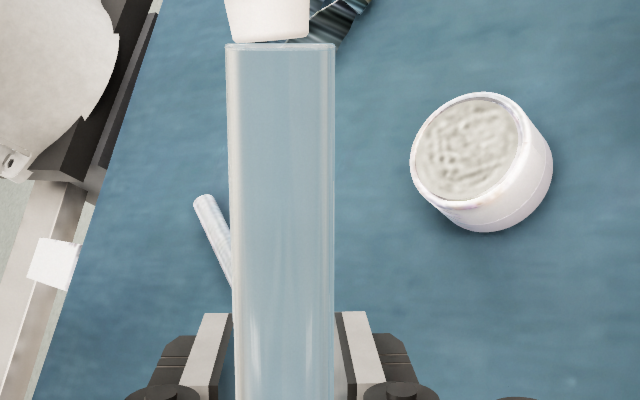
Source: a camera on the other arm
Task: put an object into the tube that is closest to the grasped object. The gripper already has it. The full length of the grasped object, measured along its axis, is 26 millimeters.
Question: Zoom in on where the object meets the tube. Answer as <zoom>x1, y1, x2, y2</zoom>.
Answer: <zoom>200, 0, 390, 190</zoom>
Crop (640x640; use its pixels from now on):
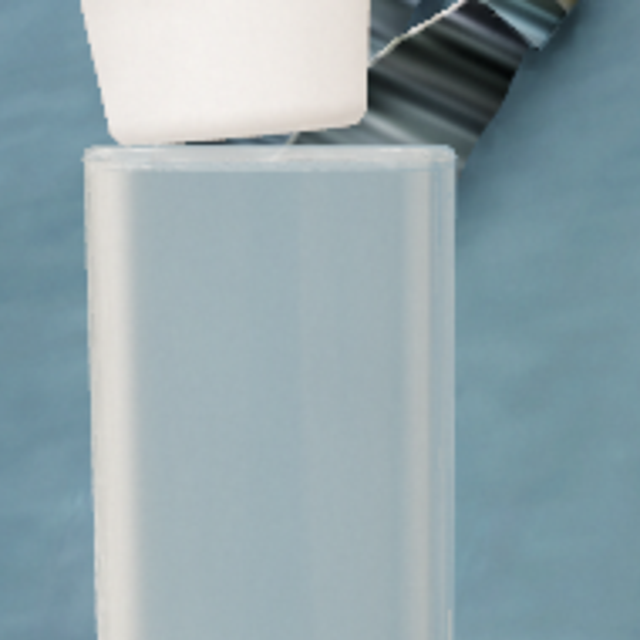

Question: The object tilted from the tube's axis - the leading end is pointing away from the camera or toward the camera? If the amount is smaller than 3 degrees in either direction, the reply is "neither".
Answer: neither

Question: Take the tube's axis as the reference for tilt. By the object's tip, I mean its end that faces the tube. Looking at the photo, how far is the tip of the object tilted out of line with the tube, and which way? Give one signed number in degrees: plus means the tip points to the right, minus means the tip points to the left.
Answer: 5°

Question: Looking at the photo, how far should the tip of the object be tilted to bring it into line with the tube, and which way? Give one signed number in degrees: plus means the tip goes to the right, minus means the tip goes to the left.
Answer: -5°

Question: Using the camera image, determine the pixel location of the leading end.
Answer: [240, 134]

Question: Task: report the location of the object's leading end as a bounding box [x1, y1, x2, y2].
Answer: [111, 121, 369, 146]

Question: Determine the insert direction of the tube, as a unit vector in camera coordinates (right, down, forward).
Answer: [0.00, 0.98, 0.21]

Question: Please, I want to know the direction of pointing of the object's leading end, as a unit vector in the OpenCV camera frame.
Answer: [0.09, 0.98, 0.19]

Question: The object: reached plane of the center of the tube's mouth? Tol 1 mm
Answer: Yes

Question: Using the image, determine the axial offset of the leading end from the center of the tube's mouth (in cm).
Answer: 0.07

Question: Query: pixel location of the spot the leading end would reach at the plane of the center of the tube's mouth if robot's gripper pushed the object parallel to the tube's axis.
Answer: [240, 146]

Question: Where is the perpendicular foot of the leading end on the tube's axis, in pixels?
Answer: [270, 133]

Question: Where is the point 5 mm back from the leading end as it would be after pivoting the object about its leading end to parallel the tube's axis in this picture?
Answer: [238, 47]
